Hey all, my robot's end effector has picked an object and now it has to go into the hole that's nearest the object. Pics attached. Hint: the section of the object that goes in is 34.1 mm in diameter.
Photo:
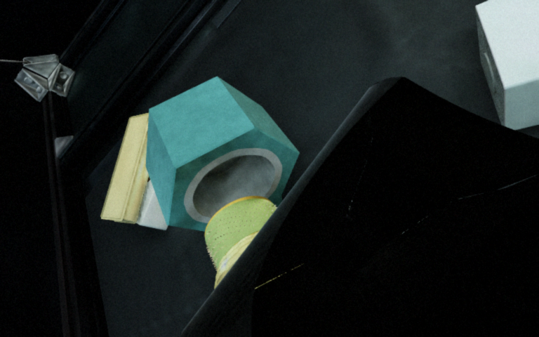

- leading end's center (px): (240, 223)
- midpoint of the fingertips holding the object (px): (295, 307)
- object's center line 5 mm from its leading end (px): (246, 234)
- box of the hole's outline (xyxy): [193, 155, 274, 218]
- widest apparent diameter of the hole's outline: 89 px
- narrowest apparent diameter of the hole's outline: 53 px
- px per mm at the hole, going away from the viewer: 1.5
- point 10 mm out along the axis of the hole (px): (246, 207)
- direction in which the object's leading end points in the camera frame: [-0.44, -0.61, 0.66]
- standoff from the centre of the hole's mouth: 21.7 mm
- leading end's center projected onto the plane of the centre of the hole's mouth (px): (216, 178)
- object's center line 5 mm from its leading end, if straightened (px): (247, 235)

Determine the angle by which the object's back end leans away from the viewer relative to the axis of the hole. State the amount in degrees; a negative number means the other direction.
-5

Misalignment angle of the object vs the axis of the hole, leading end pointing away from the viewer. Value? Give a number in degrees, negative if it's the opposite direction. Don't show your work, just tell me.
5

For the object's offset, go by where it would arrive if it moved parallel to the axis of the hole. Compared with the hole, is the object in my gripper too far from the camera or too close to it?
It's too close to the camera.

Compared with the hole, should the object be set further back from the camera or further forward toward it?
Further back
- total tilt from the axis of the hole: 5°
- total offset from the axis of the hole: 12.2 mm
